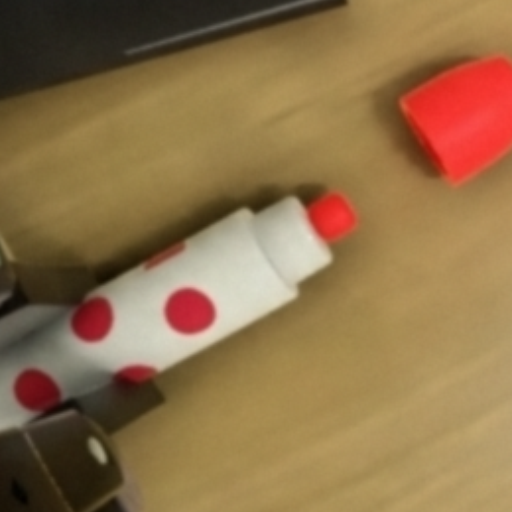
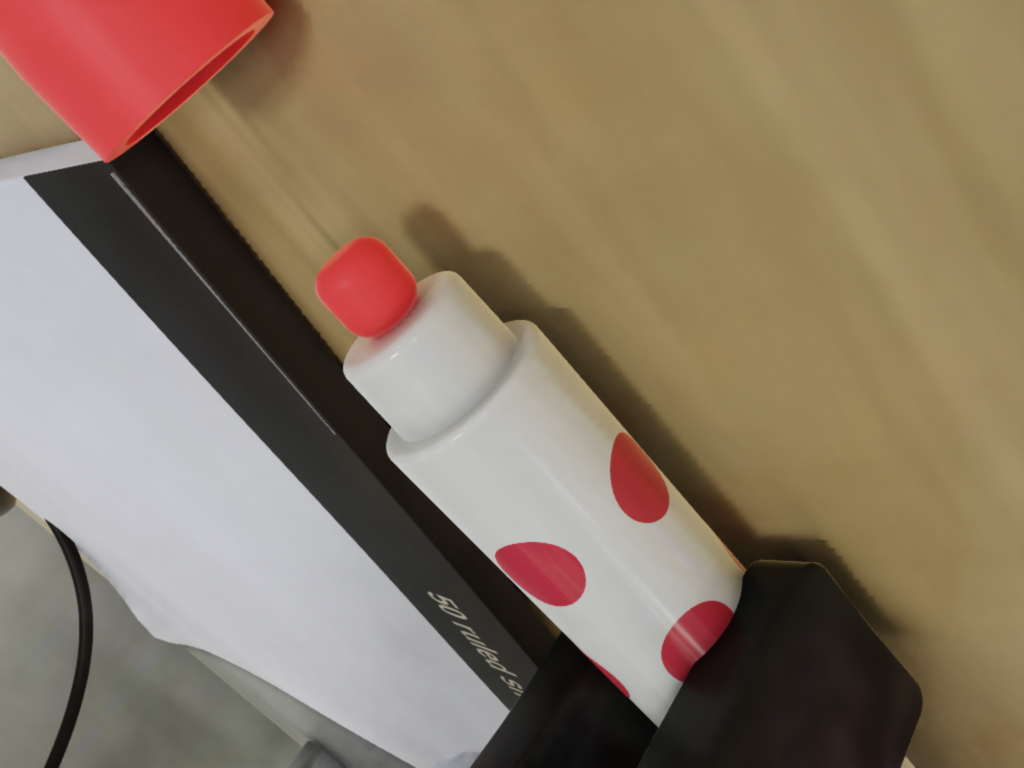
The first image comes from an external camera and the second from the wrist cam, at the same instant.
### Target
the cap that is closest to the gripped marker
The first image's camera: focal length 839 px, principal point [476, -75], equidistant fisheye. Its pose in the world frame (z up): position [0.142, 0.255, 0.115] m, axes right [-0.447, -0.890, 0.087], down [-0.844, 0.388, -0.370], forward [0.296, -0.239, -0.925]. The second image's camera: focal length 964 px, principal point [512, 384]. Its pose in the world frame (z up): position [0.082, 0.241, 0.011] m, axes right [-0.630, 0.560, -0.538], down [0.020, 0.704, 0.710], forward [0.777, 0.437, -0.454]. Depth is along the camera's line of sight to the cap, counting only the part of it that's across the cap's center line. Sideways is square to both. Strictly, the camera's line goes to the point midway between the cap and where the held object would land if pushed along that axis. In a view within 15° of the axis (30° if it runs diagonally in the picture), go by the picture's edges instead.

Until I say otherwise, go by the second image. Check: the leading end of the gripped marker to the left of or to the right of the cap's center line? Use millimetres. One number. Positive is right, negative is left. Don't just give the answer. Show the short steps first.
Leading end at [337, 255], cap at [190, 87]
Gap along the axis ≈ 16.5 mm
Pushed straight in, it lands at [183, 90]
Its miss has a component of 6.7 px left
Scale that way ≈ 13.23 px/mm
Offset = 6.7 / 13.23 = 0.5 mm
Answer: -0.5
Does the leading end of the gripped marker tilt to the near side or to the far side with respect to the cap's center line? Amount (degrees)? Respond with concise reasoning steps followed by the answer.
If it were straight, the gripped marker would be seen about 98° from end-on
It's seen about 98° from end-on
Its rear end leans 98 - 98 = 0°
Answer: 0 degrees
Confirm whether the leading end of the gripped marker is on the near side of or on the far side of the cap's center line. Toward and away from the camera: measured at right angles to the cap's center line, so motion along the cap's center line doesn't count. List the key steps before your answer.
The second image: leading end at [337, 255], cap at [190, 87]
The first image: leading end at [350, 206], cap at [426, 143]
Let g be the gap along the axis, d the offset away from the second image's camera, and s the offset to the right in the second image
s ≈ -0.5 mm
In the second image it looks 16.2 mm out along the axis: 1.0 g + 0.07 d = 16.2
In the first image it looks 2.4 mm across the axis (down is positive): -0.85 d + 0.52 s = 2.4
Solving: g = 16.4 mm, d = -3.1 mm
Answer: Near side
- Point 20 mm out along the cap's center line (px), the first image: [324, 204]
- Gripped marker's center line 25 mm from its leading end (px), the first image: [220, 280]
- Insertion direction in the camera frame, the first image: [0.84, -0.48, 0.27]
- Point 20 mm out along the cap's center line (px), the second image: [366, 278]
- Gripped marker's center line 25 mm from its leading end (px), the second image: [529, 463]
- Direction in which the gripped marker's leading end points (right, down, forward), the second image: [-0.62, -0.70, -0.35]
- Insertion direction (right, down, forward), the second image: [-0.63, -0.70, -0.35]
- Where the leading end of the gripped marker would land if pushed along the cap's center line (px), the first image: [435, 154]
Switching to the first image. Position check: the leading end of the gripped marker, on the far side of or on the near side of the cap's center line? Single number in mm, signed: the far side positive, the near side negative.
-2.0
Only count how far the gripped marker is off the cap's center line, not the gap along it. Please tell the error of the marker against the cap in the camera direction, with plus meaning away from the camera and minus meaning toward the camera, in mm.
-2.0 mm
